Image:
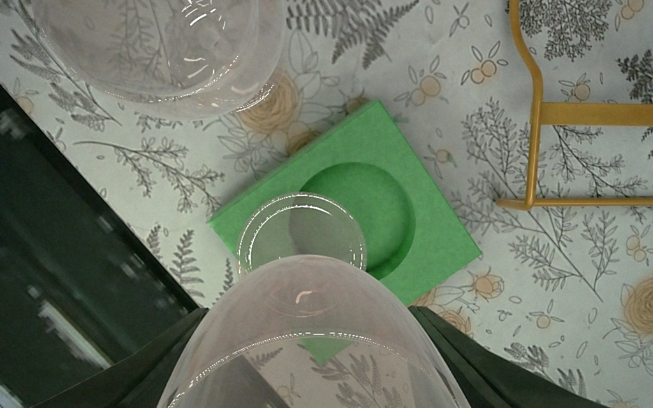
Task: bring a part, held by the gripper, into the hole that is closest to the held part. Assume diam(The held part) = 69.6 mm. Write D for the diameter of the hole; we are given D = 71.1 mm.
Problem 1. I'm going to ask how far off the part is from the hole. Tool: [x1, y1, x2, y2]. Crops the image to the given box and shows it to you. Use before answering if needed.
[140, 28, 520, 408]
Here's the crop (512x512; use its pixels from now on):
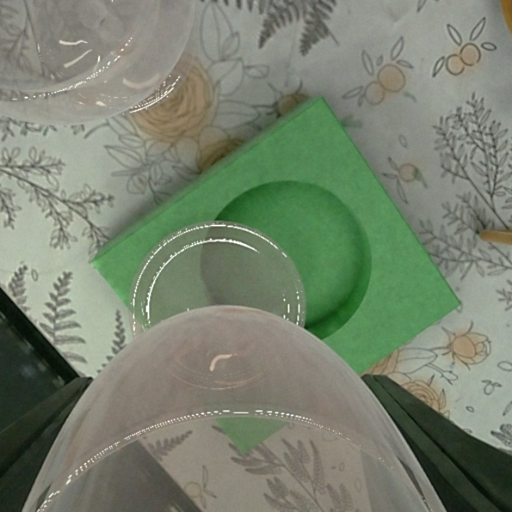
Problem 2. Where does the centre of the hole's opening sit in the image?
[286, 266]
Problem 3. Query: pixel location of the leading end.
[217, 308]
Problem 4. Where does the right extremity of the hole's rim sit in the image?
[371, 265]
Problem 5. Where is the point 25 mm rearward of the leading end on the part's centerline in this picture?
[218, 320]
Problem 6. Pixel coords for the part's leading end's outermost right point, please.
[305, 307]
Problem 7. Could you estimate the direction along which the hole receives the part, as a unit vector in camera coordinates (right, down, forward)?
[-0.07, -0.18, 0.98]
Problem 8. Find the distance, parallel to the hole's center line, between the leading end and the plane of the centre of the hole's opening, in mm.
Hard to tell from nearly end-on: about 0 to 24 mm. A side view would settle it.
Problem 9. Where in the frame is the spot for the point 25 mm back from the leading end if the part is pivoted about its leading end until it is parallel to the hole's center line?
[219, 328]
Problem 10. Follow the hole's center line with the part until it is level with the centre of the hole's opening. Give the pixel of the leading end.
[217, 300]
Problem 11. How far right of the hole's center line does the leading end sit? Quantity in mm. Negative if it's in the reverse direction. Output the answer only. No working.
-28.6
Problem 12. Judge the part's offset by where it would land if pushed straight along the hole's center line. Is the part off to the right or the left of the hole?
It's off to the left.
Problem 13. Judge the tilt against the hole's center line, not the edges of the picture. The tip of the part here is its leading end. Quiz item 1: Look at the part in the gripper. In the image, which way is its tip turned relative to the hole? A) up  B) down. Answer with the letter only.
B
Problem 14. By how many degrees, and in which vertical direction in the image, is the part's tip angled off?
7° down
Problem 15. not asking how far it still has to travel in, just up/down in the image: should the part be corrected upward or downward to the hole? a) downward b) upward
b
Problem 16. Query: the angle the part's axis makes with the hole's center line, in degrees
7
